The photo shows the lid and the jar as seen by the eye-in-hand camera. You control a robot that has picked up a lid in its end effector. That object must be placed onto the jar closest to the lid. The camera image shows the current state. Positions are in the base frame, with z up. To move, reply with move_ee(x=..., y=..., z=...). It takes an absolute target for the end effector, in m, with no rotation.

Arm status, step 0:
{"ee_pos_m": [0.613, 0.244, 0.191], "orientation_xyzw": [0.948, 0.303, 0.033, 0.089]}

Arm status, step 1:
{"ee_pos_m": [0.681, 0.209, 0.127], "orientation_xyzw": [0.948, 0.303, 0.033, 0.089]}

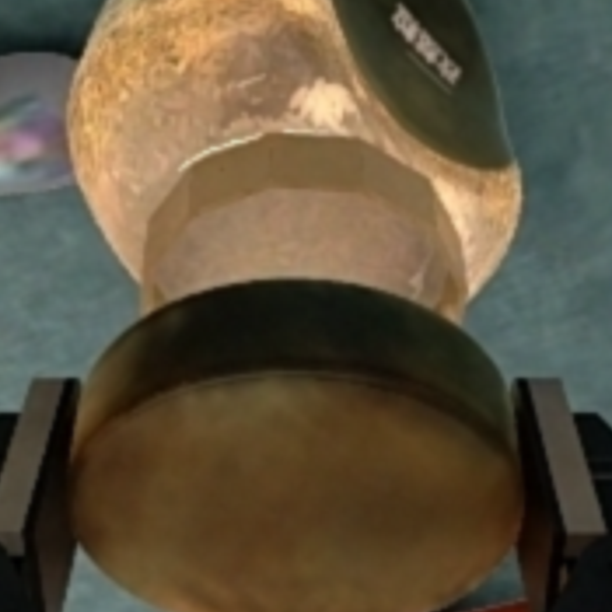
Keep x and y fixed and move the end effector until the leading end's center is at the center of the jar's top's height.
move_ee(x=0.681, y=0.209, z=0.091)
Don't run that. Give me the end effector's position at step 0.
[0.613, 0.244, 0.191]
